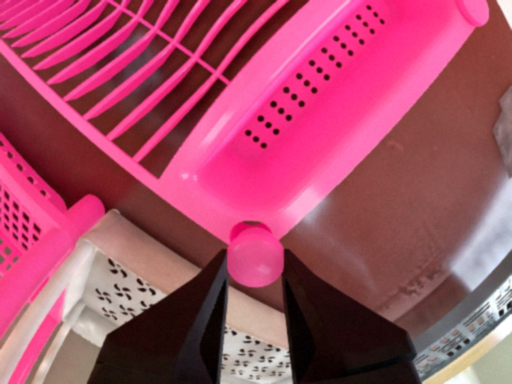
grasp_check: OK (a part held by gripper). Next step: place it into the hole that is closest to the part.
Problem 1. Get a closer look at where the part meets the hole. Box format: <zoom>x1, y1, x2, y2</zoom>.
<zoom>210, 210, 310, 310</zoom>
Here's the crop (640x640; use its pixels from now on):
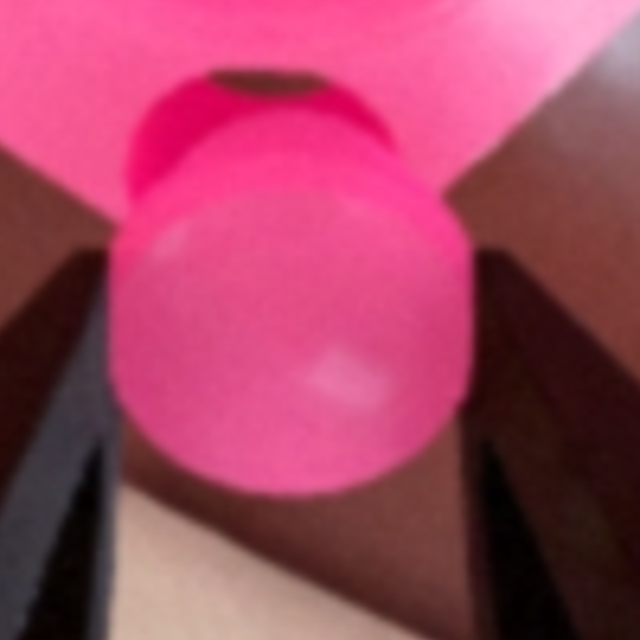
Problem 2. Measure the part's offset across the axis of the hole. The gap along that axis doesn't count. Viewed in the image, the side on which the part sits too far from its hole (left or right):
Right
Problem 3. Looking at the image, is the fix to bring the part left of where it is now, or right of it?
The fix is to bring it left.
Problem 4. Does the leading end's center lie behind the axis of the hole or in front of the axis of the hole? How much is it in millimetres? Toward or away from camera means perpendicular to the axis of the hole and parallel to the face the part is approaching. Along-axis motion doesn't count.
2.8 mm behind
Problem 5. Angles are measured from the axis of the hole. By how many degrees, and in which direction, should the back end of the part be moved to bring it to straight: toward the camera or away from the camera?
10.2°, away from the camera
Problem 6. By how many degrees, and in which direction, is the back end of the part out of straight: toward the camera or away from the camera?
10.2°, toward the camera
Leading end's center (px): (289, 227)
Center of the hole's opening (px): (263, 178)
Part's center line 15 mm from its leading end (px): (290, 317)
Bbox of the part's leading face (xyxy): [161, 110, 418, 336]
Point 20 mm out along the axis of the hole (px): (256, 332)
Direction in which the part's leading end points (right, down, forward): [-0.01, -0.25, 0.97]
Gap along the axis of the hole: 3.3 mm
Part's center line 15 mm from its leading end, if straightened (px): (287, 344)
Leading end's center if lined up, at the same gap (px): (262, 201)
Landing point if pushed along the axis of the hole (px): (290, 205)
